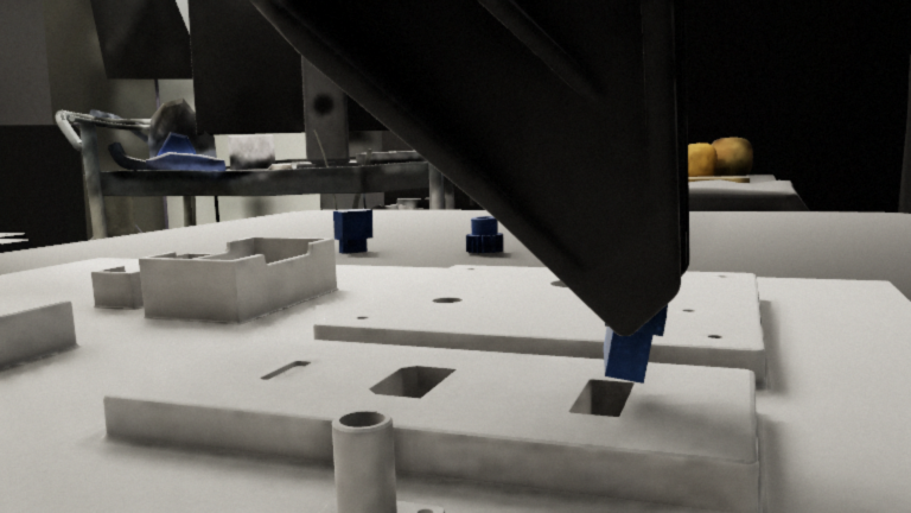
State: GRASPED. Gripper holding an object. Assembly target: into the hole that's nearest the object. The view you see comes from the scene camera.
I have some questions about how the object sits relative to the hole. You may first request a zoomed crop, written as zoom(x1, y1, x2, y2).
zoom(540, 310, 720, 490)
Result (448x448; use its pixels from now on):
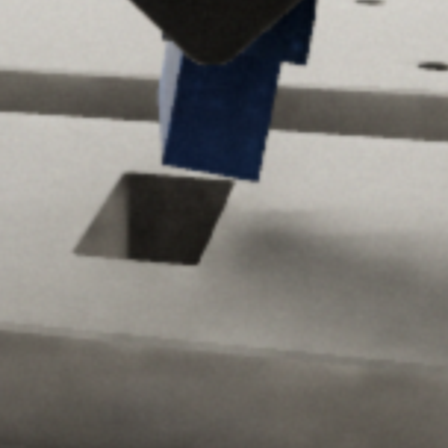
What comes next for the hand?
Swing the object's back end 9° left, pivoting on its lower end. Roll it 10° clockwise, as seen from its back end. Shift the object 3.2 mm left and 2.6 mm to the far side. Then slide it straight in.
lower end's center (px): x=205, y=134
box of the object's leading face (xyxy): [158, 91, 259, 183]
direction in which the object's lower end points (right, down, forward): [-0.12, 0.97, 0.19]
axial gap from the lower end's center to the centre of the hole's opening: 6.7 mm
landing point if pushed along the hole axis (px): x=204, y=227
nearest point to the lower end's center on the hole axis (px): x=158, y=123
